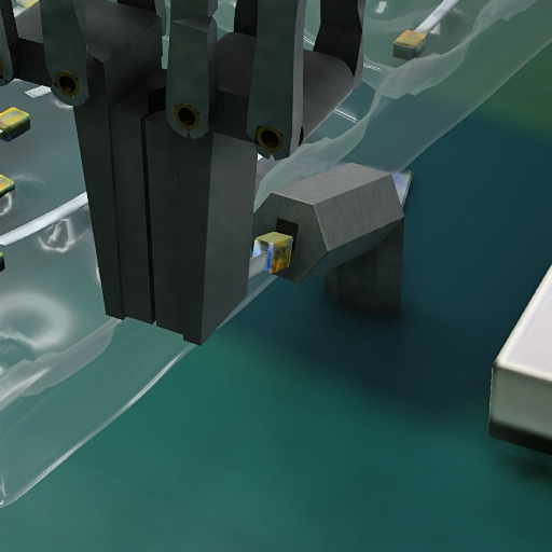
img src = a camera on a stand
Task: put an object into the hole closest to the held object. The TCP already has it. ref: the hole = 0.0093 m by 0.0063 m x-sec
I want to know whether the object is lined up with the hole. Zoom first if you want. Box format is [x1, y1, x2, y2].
[240, 190, 350, 300]
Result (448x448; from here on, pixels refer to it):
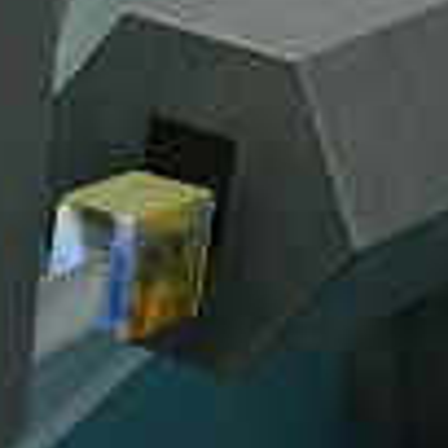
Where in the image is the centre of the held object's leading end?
[170, 241]
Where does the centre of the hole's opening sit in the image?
[182, 196]
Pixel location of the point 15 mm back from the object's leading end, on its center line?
[64, 279]
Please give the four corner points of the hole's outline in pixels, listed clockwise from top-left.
[151, 114], [237, 140], [213, 277], [127, 250]
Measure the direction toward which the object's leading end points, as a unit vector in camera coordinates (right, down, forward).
[0.44, -0.17, 0.88]
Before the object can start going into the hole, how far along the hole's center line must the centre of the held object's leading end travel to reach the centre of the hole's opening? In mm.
2 mm
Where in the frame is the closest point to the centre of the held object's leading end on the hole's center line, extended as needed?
[167, 202]
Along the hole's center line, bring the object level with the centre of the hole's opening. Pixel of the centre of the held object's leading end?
[184, 235]
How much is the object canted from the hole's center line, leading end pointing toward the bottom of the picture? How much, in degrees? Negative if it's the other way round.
2
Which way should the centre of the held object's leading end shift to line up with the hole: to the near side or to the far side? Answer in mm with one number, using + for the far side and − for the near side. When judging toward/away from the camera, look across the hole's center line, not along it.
-1
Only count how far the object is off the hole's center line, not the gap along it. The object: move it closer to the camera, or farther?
Closer
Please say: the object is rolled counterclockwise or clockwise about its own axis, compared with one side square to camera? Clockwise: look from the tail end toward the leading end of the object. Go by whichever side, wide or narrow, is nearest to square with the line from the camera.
clockwise
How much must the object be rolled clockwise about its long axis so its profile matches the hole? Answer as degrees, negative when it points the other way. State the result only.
2
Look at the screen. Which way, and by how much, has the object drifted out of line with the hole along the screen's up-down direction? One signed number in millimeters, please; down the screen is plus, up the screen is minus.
+2 mm
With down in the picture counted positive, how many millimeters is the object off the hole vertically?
2 mm
